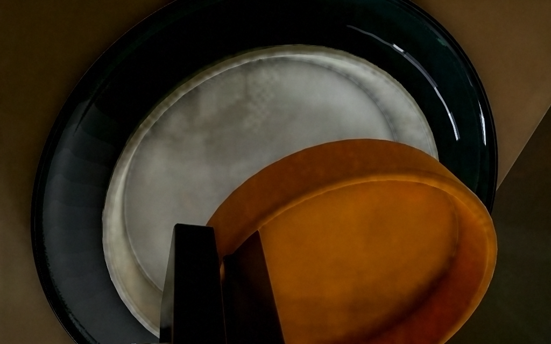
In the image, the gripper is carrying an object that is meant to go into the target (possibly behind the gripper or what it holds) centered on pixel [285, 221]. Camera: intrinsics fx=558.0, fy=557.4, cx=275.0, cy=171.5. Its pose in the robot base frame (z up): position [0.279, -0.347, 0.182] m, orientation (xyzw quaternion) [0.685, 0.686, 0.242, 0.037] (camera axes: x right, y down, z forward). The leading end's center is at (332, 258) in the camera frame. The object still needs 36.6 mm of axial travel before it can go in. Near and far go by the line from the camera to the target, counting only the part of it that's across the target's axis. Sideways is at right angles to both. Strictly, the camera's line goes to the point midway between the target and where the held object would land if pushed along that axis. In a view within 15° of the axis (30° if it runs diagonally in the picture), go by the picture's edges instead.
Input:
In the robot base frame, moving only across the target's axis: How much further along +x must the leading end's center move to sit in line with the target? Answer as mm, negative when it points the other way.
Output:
10.5

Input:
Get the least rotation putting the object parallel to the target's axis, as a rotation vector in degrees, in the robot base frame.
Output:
[-2, -11, 0]

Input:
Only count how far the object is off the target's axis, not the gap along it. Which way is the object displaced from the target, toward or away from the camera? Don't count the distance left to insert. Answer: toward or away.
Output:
toward

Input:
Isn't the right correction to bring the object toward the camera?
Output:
No

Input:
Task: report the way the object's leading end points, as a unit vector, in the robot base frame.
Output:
[-0.19, 0.03, -0.98]

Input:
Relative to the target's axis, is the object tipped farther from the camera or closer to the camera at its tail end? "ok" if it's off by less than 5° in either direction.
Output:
farther

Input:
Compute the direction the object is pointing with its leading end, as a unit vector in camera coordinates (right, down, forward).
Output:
[-0.23, -0.56, 0.80]

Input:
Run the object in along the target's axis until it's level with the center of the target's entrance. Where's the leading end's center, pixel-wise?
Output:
(280, 186)

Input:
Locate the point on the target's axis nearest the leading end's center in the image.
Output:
(337, 300)
